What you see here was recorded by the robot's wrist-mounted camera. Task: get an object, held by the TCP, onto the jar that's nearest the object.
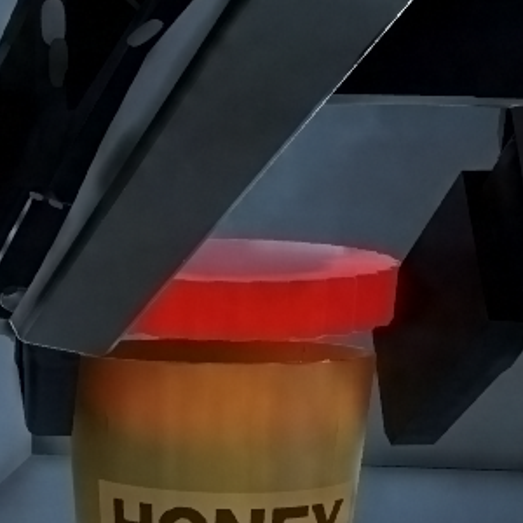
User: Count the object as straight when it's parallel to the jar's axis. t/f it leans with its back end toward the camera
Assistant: true
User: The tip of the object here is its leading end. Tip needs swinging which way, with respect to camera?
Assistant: Toward the camera.
